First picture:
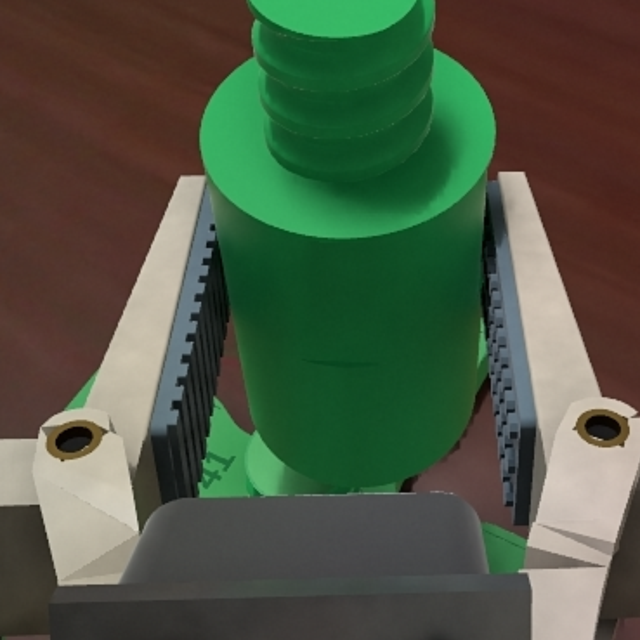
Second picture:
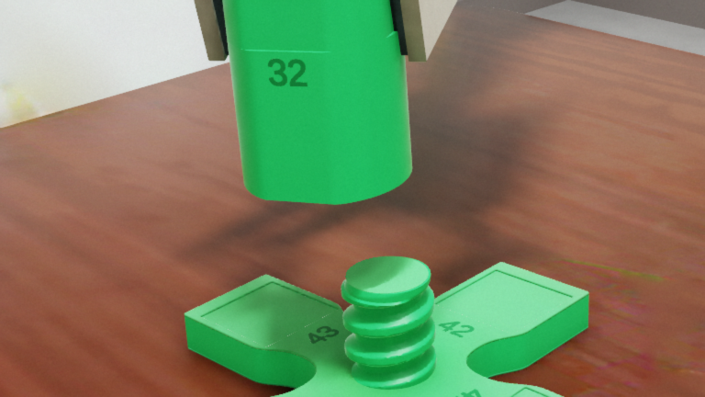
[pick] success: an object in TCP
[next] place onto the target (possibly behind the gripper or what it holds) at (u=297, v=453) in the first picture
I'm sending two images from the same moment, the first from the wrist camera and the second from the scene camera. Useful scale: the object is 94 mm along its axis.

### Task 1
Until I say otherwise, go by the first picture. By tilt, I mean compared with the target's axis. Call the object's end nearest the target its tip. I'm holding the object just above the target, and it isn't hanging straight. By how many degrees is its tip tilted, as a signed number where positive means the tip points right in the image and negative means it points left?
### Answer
-2°

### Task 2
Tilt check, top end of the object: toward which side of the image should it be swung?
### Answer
Left

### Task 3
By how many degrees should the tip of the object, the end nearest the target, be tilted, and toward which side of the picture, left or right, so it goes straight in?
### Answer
2° to the right

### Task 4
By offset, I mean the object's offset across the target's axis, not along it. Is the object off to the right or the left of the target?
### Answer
It's off to the right.

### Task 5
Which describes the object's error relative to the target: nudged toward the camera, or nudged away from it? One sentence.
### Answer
It's nudged toward the camera.
